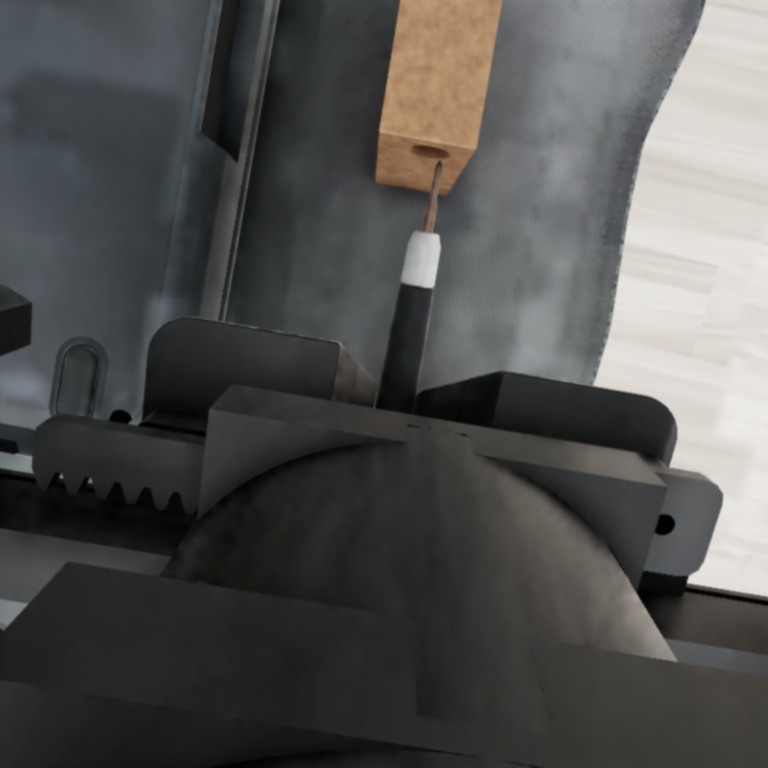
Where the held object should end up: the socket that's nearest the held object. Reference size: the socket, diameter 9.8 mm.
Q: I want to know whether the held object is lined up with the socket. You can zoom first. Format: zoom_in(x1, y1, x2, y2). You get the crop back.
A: zoom_in(350, 120, 530, 300)
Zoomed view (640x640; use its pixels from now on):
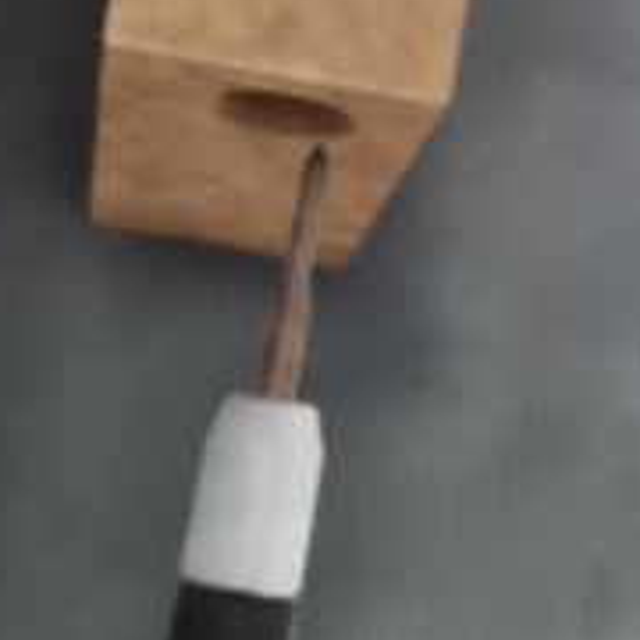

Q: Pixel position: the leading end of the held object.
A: [322, 133]

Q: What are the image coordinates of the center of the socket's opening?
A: [280, 114]

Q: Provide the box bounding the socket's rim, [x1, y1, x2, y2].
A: [204, 89, 356, 137]

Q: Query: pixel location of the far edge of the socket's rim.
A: [277, 133]

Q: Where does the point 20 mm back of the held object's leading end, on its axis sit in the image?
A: [264, 445]

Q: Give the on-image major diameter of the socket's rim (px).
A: 153

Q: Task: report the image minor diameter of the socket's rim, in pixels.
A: 41

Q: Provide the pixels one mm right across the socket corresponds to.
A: 15.8

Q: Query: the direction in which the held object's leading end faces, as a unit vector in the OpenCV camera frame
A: [0.17, -0.95, -0.25]

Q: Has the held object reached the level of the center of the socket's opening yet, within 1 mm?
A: yes

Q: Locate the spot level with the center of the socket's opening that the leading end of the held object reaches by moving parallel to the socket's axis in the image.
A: [322, 131]

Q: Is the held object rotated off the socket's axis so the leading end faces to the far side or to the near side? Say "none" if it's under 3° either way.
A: near side

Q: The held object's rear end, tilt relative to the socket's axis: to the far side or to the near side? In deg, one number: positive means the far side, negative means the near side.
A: 10
